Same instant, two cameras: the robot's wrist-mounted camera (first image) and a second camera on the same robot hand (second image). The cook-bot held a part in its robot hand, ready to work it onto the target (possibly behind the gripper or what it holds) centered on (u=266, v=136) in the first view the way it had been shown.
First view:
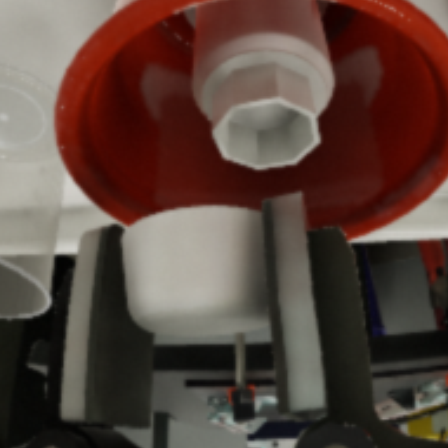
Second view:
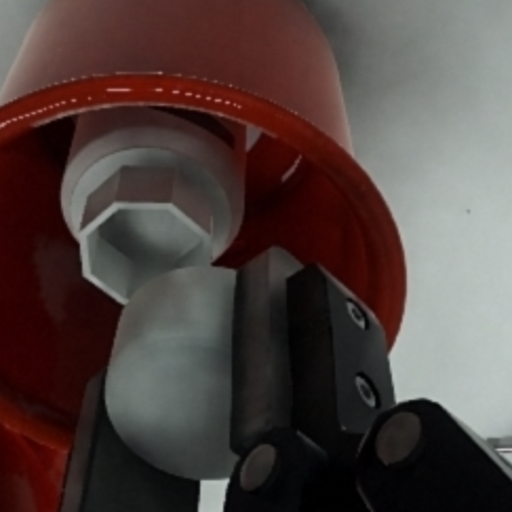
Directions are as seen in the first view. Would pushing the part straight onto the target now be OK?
No. Tilt the part's tail end 4° left and 8° towards the camera, pivoting on its leading end. Move the part 13.7 mm right and 3.5 mm away from the camera. Then guide it straight on.

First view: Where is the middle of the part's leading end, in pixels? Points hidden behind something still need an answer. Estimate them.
[204, 240]

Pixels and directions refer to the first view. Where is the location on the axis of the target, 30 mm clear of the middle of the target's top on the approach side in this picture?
[273, 250]

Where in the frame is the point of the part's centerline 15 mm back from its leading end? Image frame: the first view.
[208, 316]

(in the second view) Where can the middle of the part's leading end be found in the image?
[214, 348]

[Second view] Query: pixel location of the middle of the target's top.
[147, 255]

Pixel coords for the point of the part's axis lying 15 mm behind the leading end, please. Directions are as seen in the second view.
[199, 411]

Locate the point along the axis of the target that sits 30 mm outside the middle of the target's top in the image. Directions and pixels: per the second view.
[131, 368]

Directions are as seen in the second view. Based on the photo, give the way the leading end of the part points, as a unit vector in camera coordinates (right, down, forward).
[0.10, -0.54, 0.83]

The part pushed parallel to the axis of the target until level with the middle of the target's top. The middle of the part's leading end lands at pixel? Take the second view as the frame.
[218, 240]

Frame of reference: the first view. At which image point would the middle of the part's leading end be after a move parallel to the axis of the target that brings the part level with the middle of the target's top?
[207, 128]

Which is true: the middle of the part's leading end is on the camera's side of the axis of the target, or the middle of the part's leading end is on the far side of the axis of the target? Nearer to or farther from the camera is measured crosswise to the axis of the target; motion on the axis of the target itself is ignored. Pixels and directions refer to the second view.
Camera's side

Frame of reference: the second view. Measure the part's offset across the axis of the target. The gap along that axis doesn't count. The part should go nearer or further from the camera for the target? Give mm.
Further, 5.3 mm.
